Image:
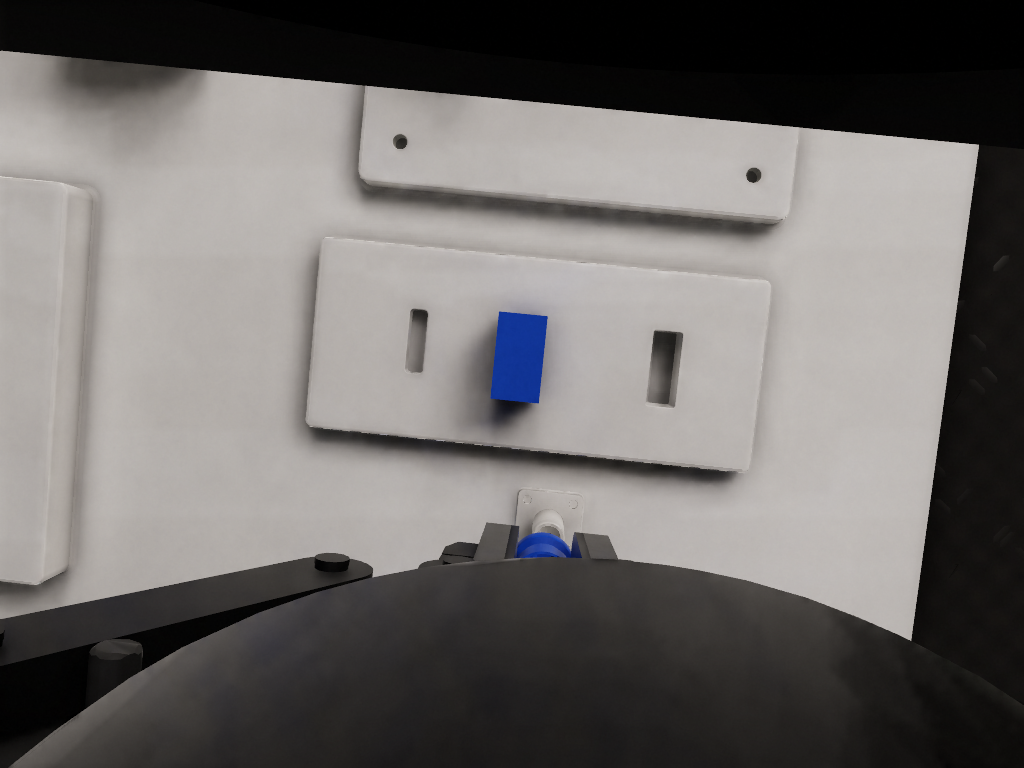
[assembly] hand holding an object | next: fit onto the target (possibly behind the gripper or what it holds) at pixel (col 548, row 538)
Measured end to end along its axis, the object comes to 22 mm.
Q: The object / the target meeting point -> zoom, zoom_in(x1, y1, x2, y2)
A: zoom_in(450, 480, 600, 630)
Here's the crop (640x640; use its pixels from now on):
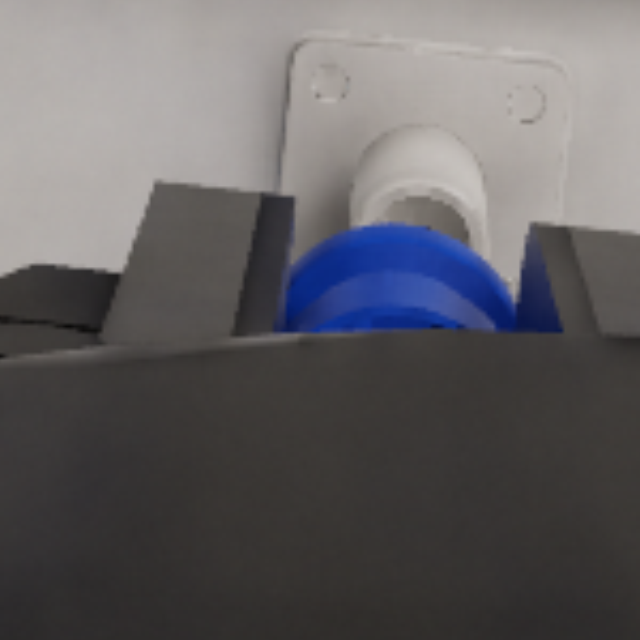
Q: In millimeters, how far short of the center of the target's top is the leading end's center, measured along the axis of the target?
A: Unclear when looking along the axis: probably 22 to 45 mm. A look from the side would settle it.
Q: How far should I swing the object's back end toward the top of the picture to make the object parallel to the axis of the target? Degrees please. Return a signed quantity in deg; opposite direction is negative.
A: 0
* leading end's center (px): [391, 356]
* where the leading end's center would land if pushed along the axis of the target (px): [392, 202]
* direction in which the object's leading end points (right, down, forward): [0.03, -0.06, 1.00]
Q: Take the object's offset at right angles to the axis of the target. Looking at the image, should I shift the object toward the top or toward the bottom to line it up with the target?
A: Shift it toward the bottom of the image.
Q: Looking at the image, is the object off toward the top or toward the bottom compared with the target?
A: It's off toward the top of the image.
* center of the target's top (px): [419, 249]
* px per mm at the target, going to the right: 17.0
